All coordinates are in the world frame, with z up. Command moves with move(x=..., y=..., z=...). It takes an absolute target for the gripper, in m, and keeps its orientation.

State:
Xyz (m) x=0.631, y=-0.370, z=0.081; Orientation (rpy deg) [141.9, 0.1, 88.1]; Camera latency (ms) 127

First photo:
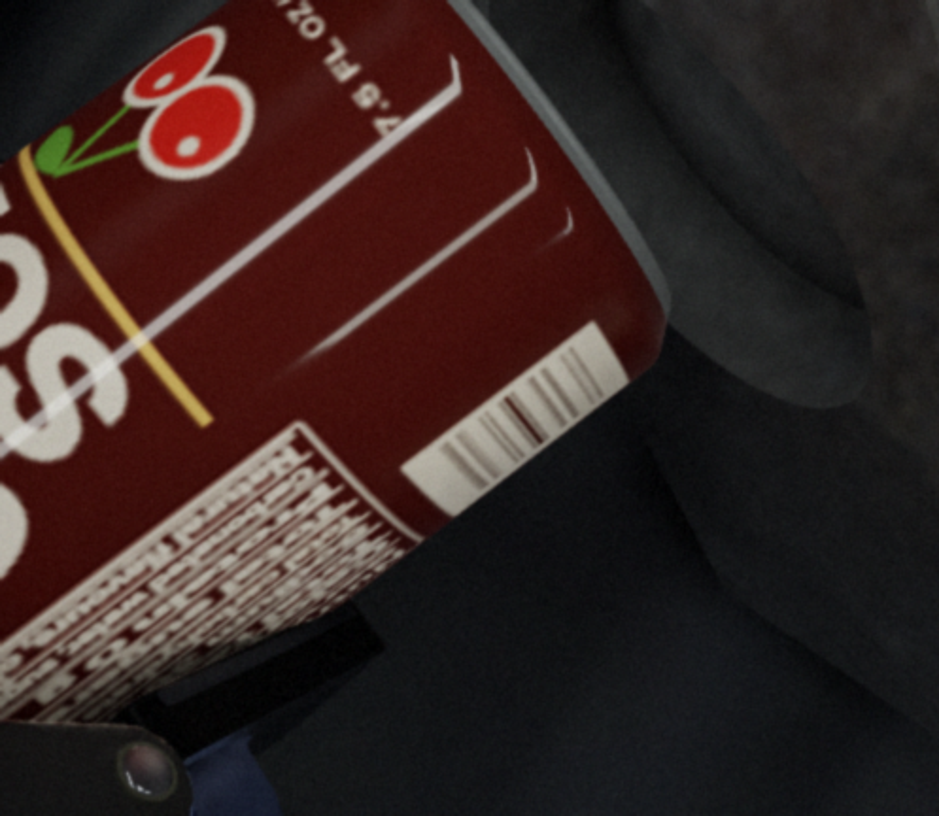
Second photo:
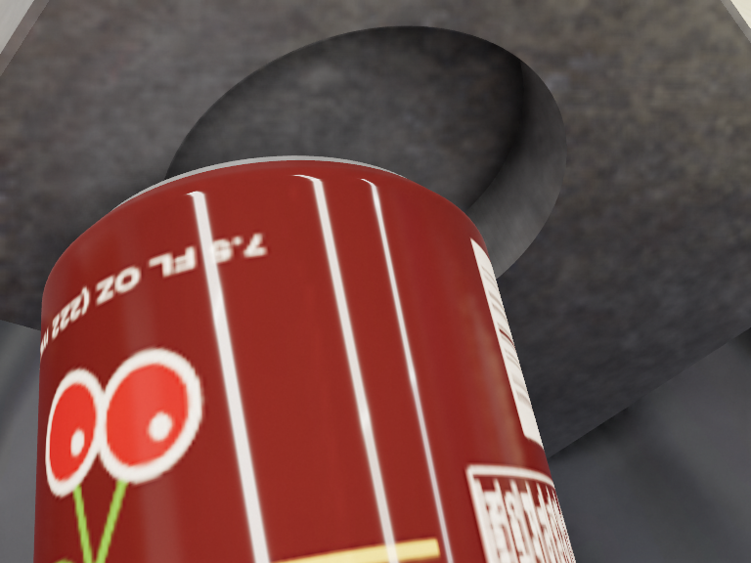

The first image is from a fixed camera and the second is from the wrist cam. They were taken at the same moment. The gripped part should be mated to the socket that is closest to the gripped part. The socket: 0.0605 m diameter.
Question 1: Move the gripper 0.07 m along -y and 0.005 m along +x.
move(x=0.636, y=-0.440, z=0.081)
